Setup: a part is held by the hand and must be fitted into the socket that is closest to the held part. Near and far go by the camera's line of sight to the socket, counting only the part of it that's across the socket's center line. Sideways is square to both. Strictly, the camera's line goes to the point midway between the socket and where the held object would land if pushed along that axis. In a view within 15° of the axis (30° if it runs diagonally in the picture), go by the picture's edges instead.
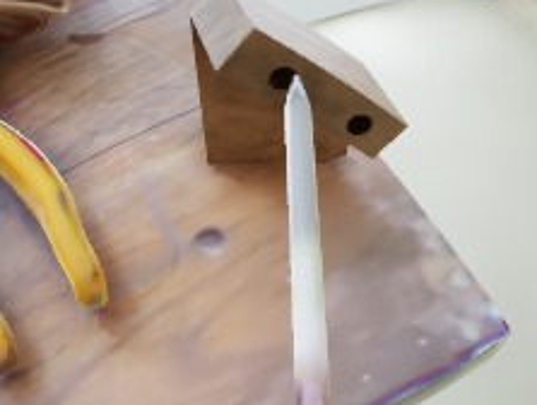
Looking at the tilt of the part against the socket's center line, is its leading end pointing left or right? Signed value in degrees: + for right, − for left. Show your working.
Leading end at (296, 78)
50 mm back along its center line: (299, 228)
If it were straight, that would be at (366, 202)
The difference has a component of 71.8 px left
At about 5.3 px/mm, that's 71.8 / 5.3 = 13.5 mm
Its rear end leans asin(13.5 / 50) = 16° that way, so its leading end points right
=> 16
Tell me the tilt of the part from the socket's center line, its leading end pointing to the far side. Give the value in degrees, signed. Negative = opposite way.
-1
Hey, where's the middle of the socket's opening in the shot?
(283, 78)
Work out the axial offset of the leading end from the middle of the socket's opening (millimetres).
1.8
